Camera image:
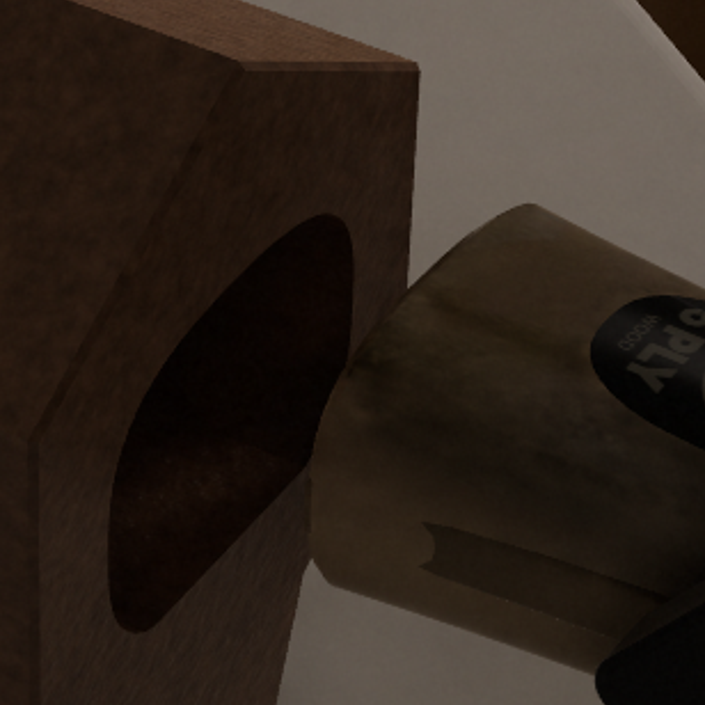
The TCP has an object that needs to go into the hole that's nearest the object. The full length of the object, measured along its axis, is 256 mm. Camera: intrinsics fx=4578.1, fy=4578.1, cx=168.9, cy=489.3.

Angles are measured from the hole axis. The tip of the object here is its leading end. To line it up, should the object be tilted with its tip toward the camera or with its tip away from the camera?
Tilt it 3.2° with its tip toward the camera.

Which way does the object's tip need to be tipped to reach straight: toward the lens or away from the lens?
Toward the lens, by 3.2°.

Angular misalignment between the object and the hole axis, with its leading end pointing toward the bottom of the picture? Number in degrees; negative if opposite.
-2.2

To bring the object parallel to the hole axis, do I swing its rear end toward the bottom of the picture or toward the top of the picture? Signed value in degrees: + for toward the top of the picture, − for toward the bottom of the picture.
+2.2

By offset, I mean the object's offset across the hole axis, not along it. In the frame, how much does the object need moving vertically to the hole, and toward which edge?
7 mm, toward the bottom edge

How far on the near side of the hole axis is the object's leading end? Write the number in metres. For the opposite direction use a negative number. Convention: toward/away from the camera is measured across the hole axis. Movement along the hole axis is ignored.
-0.011
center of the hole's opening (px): (234, 413)
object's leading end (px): (419, 380)
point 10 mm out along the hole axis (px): (350, 459)
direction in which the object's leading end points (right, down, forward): [-0.81, -0.37, 0.44]
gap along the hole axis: 0.009 m
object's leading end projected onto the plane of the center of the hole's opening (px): (322, 343)
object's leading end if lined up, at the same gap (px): (333, 452)
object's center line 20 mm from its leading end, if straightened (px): (653, 469)
